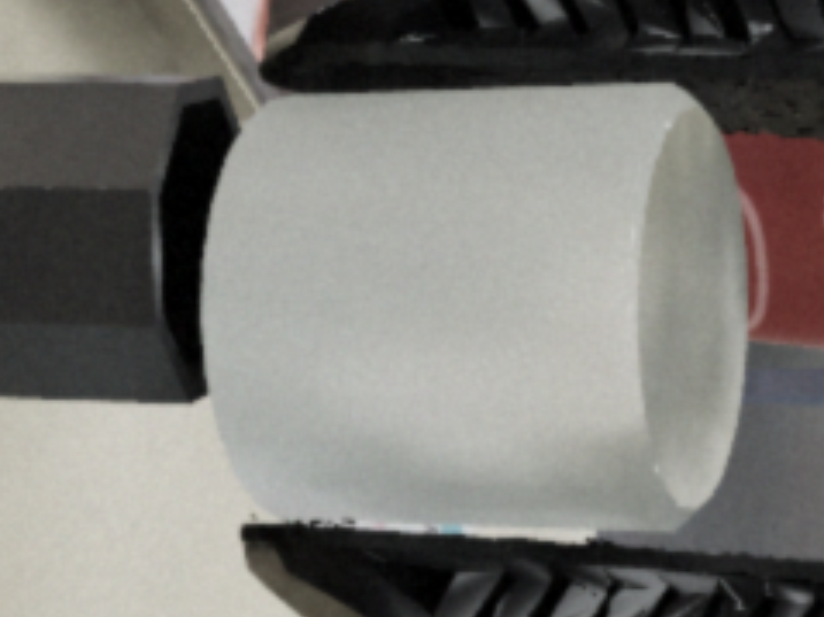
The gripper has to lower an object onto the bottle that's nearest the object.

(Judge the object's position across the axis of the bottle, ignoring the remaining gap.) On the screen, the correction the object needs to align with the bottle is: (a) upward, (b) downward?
(a) upward

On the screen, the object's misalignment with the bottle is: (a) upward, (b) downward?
(b) downward

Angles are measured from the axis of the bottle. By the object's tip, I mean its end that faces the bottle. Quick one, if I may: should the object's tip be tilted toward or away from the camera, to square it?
Toward
